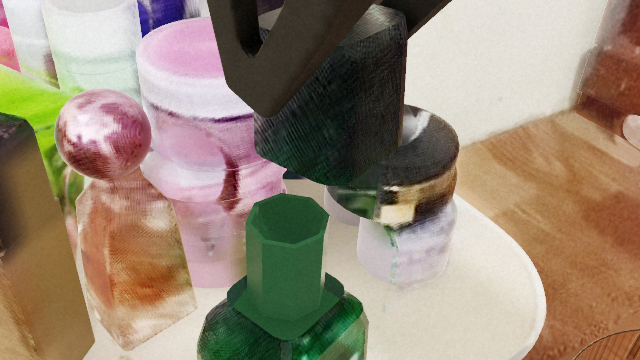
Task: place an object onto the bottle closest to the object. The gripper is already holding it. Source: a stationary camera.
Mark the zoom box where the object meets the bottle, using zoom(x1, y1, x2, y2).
zoom(180, 0, 480, 300)
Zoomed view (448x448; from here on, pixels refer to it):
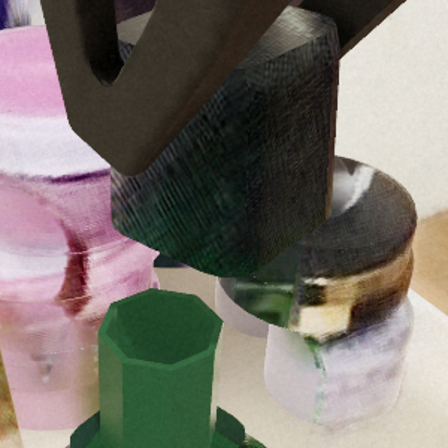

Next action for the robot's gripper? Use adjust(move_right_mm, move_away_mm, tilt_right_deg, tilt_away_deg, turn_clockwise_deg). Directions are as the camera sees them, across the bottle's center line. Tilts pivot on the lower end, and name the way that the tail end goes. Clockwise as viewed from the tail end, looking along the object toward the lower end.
adjust(-9.7, 4.2, 3, -3, 0)

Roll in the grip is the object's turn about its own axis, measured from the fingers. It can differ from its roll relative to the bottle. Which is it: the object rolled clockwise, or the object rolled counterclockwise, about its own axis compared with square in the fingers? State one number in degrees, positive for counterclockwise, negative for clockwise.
3
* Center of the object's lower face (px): (221, 215)
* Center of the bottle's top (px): (161, 327)
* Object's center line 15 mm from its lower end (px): (222, 132)
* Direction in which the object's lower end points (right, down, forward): [0.00, 0.83, 0.56]
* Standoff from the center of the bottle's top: 29 mm
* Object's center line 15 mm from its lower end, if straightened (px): (227, 135)
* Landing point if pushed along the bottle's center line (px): (212, 344)
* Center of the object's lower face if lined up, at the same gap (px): (164, 198)
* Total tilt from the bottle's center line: 4 deg
